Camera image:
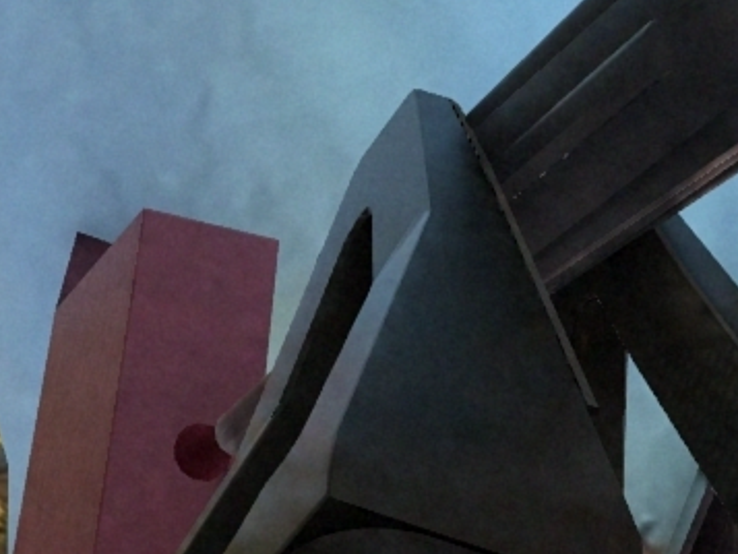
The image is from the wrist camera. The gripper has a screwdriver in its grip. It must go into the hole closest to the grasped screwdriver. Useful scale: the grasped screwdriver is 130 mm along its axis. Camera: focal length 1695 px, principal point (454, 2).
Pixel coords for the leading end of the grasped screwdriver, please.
(233, 436)

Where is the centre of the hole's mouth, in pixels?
(202, 452)

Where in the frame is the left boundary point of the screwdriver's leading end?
(211, 432)

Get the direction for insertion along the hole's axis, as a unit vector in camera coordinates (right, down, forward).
[-0.46, 0.46, 0.76]

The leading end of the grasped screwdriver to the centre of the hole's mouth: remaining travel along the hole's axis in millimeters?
17.0 mm

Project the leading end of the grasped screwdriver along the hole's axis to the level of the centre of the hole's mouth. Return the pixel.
(191, 467)

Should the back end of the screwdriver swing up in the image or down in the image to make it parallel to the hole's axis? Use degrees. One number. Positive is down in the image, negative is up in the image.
0.9

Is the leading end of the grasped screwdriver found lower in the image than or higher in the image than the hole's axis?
lower

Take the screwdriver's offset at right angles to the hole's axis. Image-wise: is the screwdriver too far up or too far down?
Too far down

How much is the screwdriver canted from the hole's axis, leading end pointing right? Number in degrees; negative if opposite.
0.6

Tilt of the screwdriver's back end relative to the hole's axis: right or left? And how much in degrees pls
left, 0.6 degrees
